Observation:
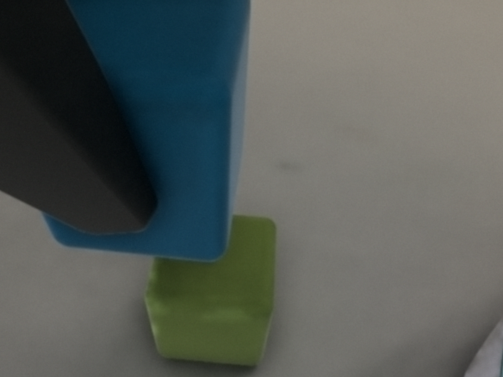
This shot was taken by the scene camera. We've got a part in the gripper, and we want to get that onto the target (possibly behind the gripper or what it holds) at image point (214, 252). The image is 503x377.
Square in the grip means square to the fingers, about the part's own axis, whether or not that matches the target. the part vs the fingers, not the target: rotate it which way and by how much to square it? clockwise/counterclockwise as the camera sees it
clockwise, 12°

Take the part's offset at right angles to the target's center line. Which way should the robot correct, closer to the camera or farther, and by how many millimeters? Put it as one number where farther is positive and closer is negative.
+4 mm

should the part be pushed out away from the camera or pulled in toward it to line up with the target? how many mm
pushed out away from the camera, 4 mm

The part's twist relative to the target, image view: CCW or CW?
CW

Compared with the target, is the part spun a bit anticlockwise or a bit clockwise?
clockwise

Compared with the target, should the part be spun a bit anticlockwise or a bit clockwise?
anticlockwise

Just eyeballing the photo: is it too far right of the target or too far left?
It's too far left.

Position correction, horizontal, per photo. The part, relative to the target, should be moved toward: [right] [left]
Right
